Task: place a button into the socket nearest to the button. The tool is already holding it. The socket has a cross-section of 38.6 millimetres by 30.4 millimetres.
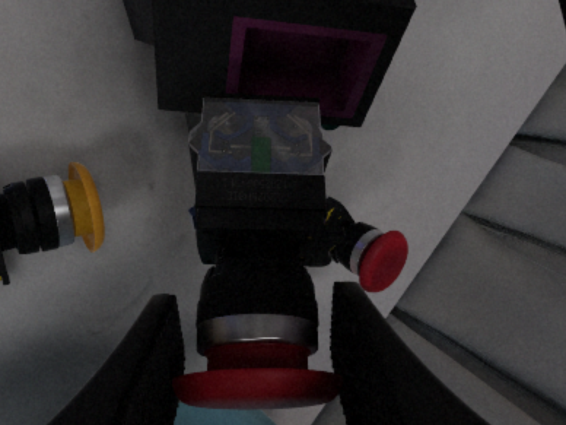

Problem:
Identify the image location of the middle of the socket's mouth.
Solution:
(300, 73)
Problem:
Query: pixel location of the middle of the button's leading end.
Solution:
(259, 126)
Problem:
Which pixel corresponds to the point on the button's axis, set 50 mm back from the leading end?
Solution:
(257, 289)
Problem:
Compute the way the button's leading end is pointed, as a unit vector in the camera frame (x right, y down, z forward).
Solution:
[-0.01, -0.88, 0.47]
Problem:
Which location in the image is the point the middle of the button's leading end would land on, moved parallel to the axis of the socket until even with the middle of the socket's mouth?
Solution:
(258, 77)
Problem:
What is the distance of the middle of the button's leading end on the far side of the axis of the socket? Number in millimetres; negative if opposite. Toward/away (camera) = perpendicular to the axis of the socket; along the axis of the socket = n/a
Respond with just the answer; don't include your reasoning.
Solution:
0.7
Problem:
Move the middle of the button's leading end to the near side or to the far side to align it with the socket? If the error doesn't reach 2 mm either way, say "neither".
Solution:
neither
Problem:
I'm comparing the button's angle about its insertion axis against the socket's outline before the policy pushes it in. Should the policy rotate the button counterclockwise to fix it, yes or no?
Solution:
No.
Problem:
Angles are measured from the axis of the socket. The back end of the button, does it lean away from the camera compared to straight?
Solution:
Yes
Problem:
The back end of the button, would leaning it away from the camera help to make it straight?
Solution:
No
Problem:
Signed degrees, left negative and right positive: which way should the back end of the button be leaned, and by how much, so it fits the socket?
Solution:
+1.8°
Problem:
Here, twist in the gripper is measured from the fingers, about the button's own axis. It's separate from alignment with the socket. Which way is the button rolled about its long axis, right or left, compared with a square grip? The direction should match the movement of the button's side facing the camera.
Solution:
right
